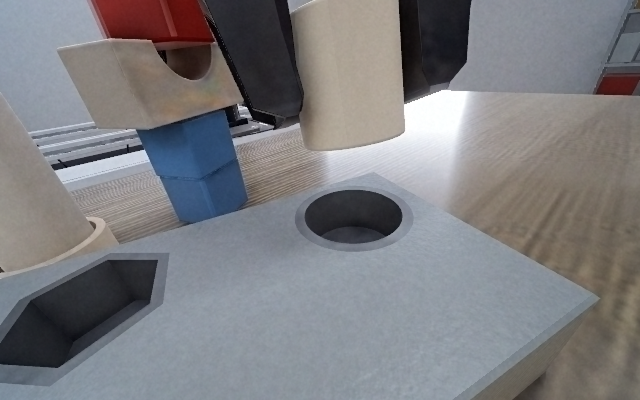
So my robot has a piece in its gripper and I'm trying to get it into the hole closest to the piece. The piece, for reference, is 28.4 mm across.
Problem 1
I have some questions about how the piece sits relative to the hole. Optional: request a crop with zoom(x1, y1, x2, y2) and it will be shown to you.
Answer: zoom(200, 0, 540, 340)
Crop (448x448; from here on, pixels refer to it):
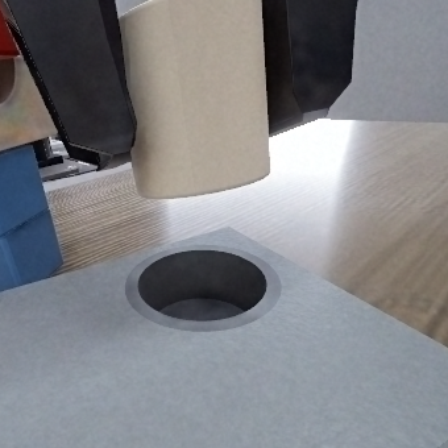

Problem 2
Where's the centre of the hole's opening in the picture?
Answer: x=200, y=279

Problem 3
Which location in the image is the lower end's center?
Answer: x=201, y=183

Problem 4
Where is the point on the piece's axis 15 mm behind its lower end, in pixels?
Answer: x=192, y=108

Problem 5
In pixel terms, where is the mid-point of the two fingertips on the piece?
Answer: x=199, y=146

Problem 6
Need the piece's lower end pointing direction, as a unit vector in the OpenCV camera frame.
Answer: [0.18, 0.91, 0.36]

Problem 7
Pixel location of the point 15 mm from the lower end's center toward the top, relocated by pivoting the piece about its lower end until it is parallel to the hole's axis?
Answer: x=200, y=107

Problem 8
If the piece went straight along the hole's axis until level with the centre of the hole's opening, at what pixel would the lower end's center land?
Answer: x=203, y=278

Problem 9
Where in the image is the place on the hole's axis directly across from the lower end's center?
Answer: x=198, y=184

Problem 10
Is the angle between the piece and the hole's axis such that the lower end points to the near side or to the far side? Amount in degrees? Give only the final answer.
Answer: 8° to the near side

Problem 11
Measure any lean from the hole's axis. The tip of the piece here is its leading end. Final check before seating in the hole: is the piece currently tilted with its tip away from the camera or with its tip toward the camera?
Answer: It is tilted with its tip 8° toward the camera.

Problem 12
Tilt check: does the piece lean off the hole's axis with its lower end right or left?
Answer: Right

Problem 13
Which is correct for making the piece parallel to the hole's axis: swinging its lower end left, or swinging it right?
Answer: Left

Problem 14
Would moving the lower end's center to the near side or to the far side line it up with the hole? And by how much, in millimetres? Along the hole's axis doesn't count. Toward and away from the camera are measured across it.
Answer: 0.5 mm to the near side
